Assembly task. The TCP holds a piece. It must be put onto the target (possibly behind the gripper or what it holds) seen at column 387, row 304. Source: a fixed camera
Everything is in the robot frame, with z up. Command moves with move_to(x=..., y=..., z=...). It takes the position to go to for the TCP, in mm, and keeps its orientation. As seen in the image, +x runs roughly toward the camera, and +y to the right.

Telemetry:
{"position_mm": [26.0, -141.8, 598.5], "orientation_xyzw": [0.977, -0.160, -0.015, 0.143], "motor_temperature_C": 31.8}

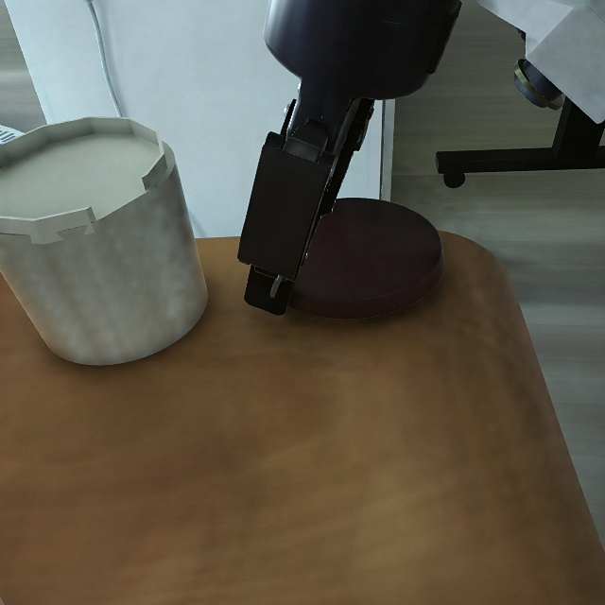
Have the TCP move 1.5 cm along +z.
move_to(x=26.0, y=-141.8, z=613.5)
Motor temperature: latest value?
31.8 C
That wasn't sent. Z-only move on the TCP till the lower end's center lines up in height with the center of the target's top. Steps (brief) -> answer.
Now at [26.0, -141.8, 598.5]
Move by [0.0, 0.0, -3.8]
x: 26.0 + 0.0 = 26.0
y: -141.8 + 0.0 = -141.8
z: 598.5 - 3.8 = 594.7
=> move_to(x=26.0, y=-141.8, z=594.7)
